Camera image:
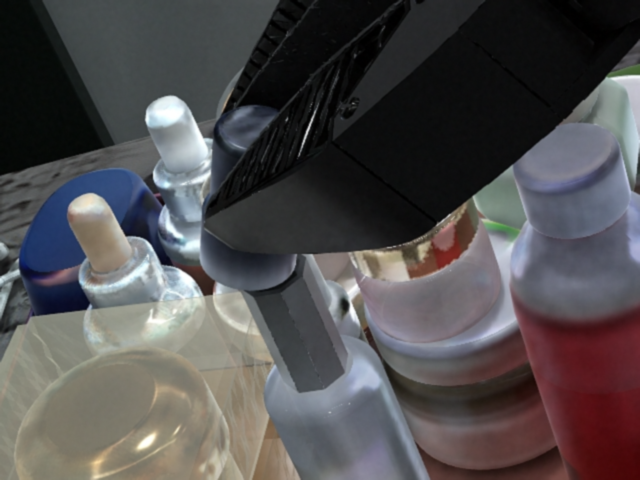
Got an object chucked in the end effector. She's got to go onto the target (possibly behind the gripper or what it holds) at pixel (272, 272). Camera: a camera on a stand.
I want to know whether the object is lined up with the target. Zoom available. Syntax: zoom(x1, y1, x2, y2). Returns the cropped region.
zoom(90, 70, 370, 350)
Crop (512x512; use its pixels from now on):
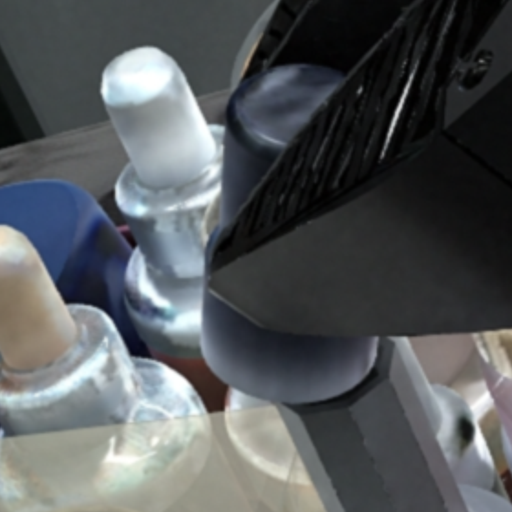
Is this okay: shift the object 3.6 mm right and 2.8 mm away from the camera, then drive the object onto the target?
No. Swing the object's top 21.7° left and 8.8° away from the camera, pivoting on its leading end. Then make that move, and guide it straight on.
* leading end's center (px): (288, 344)
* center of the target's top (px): (333, 369)
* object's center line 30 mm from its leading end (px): (303, 142)
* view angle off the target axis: 53.3°
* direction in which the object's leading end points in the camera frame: [-0.09, 0.76, 0.64]
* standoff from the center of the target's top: 8.2 mm
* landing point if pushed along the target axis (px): (311, 394)
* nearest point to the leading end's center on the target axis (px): (310, 319)
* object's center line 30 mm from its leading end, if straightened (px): (197, 148)
